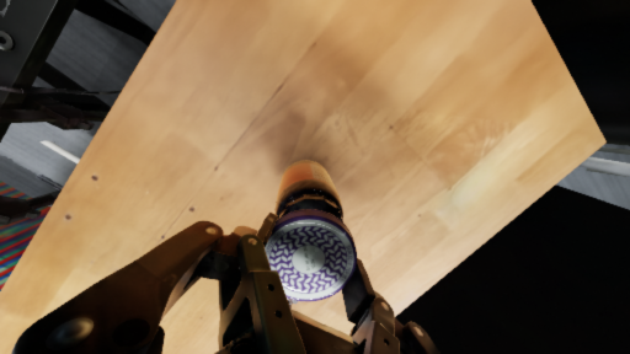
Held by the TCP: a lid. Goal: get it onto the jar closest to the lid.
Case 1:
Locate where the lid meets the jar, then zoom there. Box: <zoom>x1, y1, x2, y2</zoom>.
<zoom>230, 150, 400, 320</zoom>
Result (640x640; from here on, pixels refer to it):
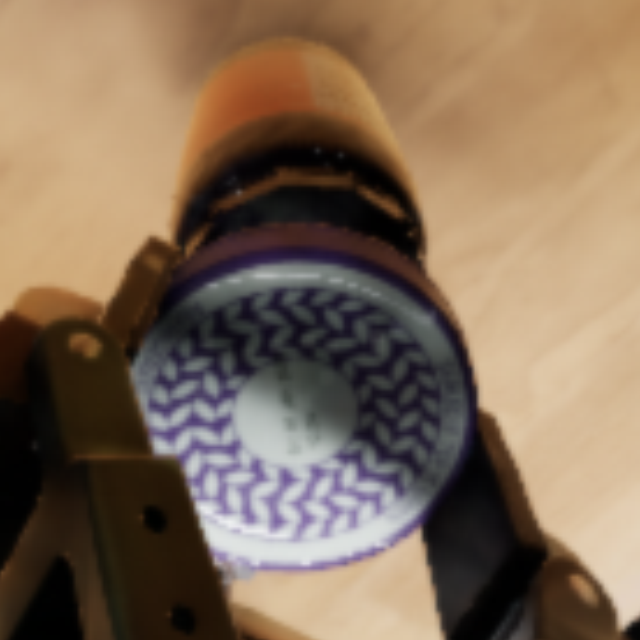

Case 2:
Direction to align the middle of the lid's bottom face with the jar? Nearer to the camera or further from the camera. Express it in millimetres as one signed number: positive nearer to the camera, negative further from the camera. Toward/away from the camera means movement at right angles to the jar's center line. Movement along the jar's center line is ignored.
-4

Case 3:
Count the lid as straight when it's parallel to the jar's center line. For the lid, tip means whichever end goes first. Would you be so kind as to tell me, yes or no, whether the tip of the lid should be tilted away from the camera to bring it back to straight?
No

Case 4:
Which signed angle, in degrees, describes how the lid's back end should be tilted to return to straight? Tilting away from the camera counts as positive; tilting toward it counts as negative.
+5.3°
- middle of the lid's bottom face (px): x=296, y=386
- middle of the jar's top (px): x=305, y=297
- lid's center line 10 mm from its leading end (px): x=296, y=420
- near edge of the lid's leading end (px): x=280, y=222
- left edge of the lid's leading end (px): x=120, y=402
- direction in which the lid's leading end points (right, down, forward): [-0.03, -0.22, 0.98]
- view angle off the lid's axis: 33.8 degrees
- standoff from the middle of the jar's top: 36 mm
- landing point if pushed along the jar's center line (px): x=288, y=284
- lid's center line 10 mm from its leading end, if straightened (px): x=299, y=424
